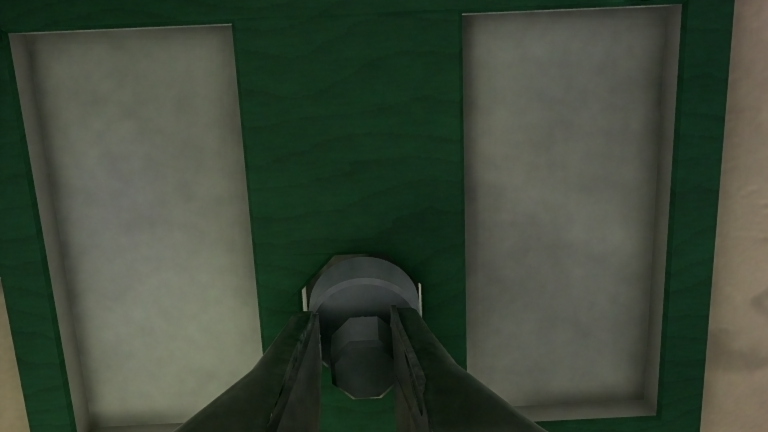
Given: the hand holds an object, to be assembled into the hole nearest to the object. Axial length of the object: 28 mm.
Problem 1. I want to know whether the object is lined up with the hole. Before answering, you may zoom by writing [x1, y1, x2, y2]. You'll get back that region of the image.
[240, 172, 500, 432]
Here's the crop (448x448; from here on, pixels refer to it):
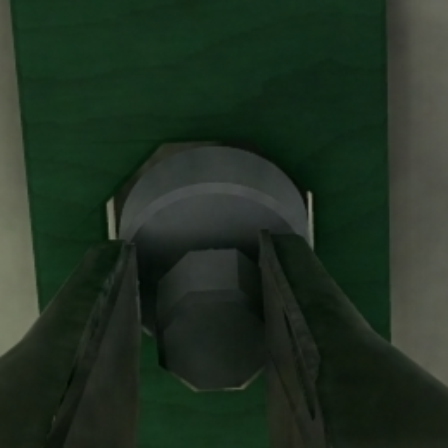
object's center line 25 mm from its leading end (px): (216, 331)
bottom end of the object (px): (214, 227)

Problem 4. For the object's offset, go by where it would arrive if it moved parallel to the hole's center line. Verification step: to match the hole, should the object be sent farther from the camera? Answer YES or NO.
YES

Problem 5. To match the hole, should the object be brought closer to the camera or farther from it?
Farther

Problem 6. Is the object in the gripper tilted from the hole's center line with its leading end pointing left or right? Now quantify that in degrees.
left, 1°

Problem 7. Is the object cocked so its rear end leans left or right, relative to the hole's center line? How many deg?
right, 1°
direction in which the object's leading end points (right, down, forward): [-0.04, -0.37, 0.93]

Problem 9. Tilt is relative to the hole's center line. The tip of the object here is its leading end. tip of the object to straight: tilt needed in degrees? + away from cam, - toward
+8°

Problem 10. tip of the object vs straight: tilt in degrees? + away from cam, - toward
-8°
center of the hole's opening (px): (211, 241)
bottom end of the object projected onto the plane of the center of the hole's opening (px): (214, 220)
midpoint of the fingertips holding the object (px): (212, 221)
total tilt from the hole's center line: 8°
